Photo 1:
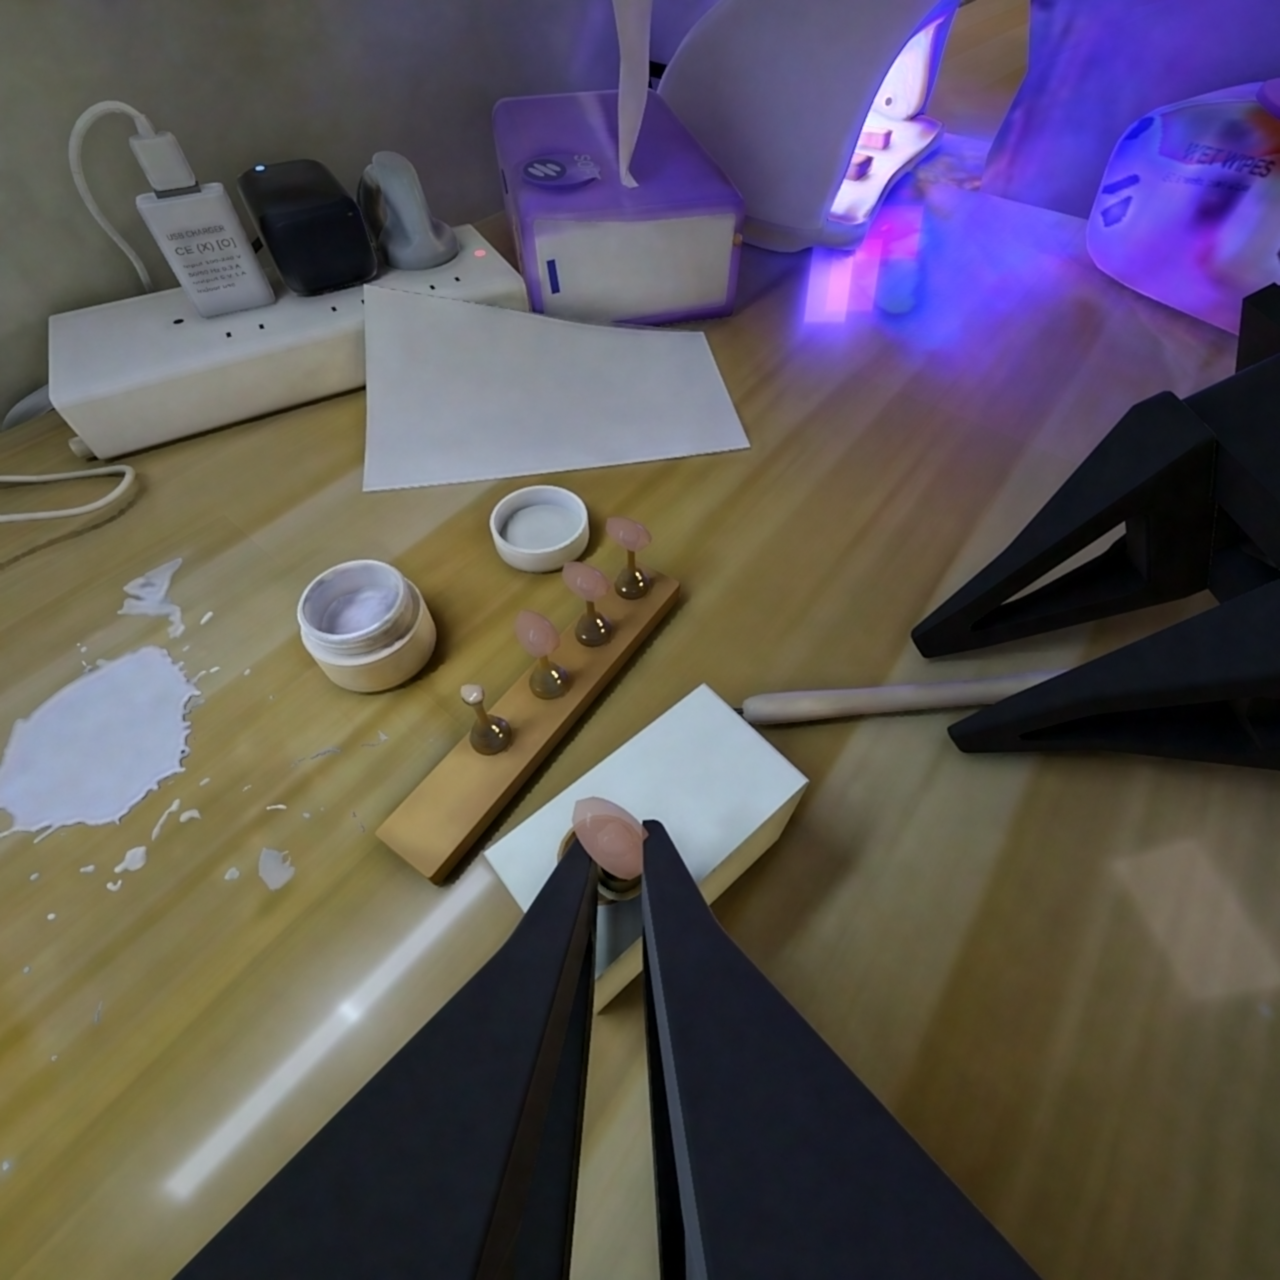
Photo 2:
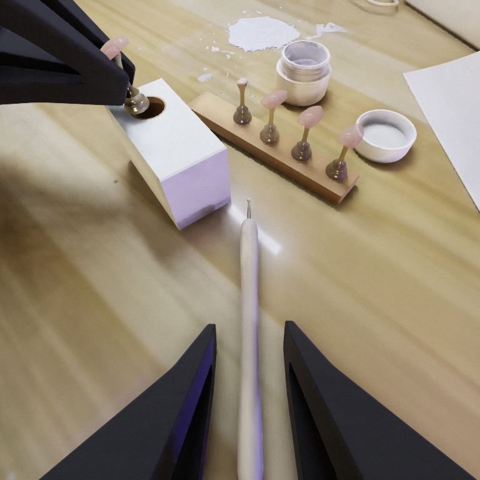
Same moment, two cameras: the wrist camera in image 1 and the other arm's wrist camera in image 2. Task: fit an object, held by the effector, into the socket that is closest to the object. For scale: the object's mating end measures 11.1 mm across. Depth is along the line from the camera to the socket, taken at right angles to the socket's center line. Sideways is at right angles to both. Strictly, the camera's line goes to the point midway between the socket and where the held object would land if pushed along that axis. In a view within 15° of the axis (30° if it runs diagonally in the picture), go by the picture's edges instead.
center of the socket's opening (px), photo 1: (601, 858)
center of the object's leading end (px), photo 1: (621, 868)
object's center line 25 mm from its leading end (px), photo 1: (615, 837)
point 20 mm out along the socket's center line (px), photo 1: (595, 822)
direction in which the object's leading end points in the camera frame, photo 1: [0.01, 0.51, 0.86]
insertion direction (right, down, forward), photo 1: [0.00, 0.58, 0.81]
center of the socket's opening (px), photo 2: (147, 107)
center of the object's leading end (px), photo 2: (137, 106)
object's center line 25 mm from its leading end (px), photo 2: (109, 47)
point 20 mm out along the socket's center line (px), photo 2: (133, 63)
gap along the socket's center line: 3.1 mm
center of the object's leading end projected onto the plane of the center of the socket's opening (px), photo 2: (139, 112)
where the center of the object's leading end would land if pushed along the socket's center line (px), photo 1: (621, 872)

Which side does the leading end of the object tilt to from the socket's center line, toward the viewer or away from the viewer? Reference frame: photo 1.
away

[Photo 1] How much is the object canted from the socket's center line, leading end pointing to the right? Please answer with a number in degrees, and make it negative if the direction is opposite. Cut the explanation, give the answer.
1

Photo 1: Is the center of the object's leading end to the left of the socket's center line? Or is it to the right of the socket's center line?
right

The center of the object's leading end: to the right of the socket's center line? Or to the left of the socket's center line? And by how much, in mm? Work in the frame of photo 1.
right, 3.4 mm

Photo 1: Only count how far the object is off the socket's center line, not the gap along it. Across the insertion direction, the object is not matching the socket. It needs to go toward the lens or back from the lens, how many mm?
Back from the lens, 3.4 mm.

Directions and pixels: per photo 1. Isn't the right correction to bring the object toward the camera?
No

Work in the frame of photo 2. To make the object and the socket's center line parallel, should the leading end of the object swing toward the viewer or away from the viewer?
away
